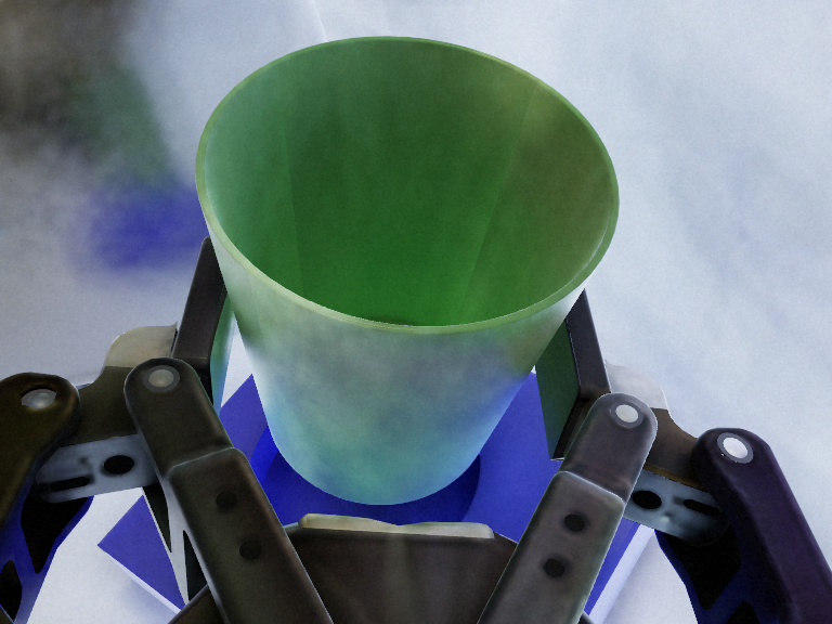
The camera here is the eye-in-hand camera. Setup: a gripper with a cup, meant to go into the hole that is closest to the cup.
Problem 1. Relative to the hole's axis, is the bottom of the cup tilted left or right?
left
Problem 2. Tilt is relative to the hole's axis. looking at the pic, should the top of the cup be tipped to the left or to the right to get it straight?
left
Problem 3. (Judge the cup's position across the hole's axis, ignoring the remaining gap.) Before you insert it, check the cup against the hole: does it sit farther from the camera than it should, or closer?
Farther
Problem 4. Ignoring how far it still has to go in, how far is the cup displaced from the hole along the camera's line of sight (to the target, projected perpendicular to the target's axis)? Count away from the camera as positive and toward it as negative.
+9.1 mm
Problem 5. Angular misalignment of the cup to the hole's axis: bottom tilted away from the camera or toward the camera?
away
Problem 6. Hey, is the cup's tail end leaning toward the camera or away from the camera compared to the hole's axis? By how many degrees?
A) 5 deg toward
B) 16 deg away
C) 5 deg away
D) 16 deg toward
A
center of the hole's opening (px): (362, 465)
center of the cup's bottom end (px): (378, 406)
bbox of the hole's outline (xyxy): [247, 367, 480, 581]
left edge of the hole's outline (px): (249, 508)
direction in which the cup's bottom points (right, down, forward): [-0.11, 0.61, 0.78]
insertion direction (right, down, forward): [0.14, 0.62, 0.77]
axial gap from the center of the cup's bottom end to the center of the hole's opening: 9.6 mm
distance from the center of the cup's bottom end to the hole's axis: 12.9 mm
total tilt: 15 deg
